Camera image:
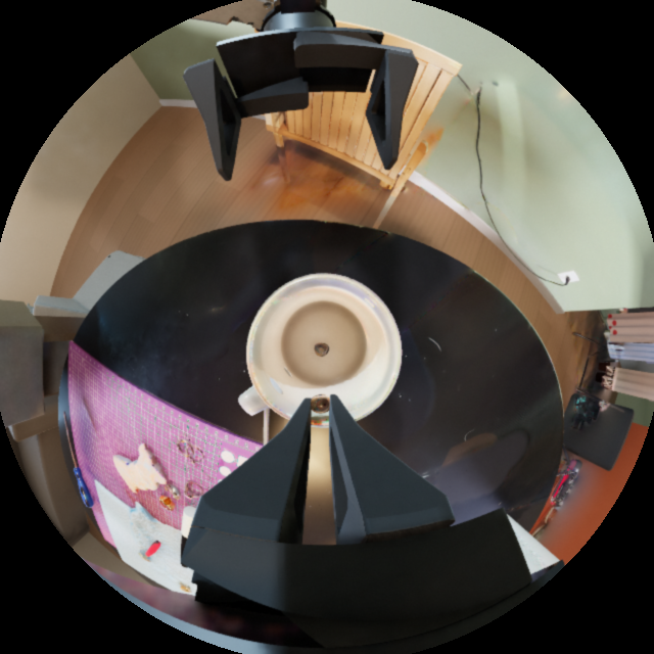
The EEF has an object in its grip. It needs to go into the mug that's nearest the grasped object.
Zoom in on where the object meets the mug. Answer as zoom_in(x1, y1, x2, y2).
zoom_in(160, 220, 500, 560)
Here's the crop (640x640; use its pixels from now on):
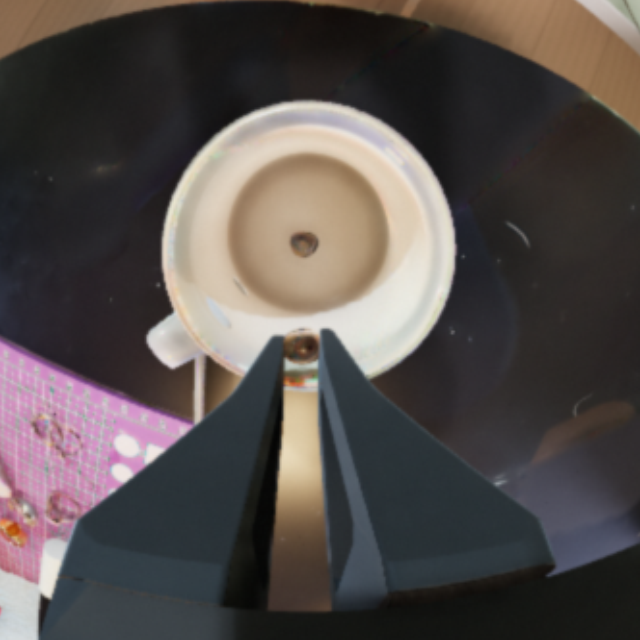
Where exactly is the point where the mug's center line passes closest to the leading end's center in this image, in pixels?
(305, 256)
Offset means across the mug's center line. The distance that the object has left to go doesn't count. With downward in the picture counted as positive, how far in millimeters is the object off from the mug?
+23.0 mm
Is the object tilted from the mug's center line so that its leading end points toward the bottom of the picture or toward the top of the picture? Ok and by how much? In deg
Hard to tell from this view: somewhere between 52 degrees up and 1 degree down. A closer look or another angle would help.
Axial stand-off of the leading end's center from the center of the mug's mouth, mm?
Can't tell exactly from nearly end-on: probably 0 to 6 mm. A side view would settle it.
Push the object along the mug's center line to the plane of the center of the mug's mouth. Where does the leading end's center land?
(302, 340)
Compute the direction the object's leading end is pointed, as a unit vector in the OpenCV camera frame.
[-0.05, -0.40, 0.91]
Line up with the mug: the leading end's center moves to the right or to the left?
Right
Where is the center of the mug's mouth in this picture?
(305, 255)
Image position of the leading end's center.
(302, 344)
